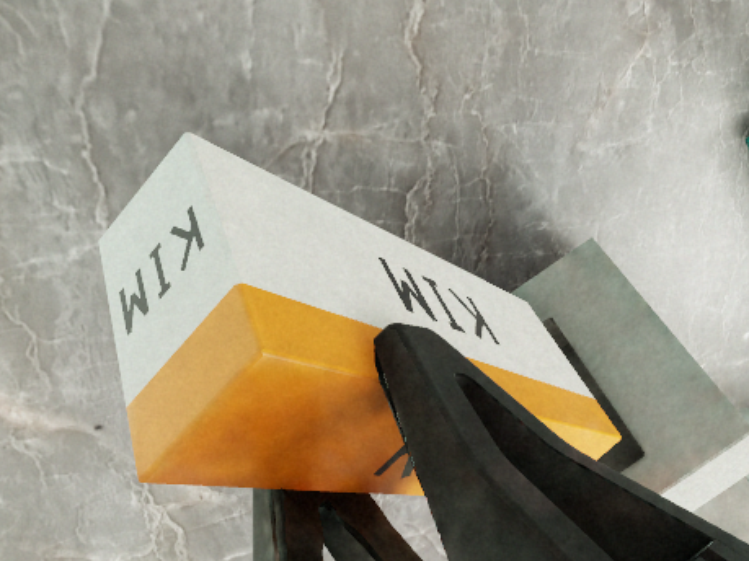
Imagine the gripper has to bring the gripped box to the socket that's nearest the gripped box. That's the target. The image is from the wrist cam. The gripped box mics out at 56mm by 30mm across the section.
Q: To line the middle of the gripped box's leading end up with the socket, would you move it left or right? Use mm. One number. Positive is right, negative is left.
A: +0.3
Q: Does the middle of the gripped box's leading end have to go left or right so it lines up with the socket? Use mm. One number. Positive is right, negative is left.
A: +0.3
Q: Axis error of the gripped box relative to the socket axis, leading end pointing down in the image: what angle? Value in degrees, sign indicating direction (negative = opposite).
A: -11
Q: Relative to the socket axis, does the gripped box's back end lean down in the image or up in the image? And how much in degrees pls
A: 11° down
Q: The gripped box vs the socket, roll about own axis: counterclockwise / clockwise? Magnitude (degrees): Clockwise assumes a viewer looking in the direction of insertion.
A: 1° counterclockwise
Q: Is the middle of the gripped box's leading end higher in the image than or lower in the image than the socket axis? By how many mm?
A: 0.2 mm lower
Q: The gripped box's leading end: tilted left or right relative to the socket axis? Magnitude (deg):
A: 12° right
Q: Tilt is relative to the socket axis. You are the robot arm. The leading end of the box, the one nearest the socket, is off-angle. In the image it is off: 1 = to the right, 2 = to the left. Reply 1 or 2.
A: 1
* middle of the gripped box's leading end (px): [536, 395]
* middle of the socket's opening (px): [550, 409]
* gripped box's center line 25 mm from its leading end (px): [491, 382]
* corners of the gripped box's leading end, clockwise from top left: [465, 360], [527, 301], [623, 438], [548, 503]
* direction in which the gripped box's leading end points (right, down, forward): [0.54, 0.29, 0.79]
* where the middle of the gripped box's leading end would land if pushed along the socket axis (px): [549, 409]
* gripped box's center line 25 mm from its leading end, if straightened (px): [506, 362]
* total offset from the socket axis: 0.4 mm
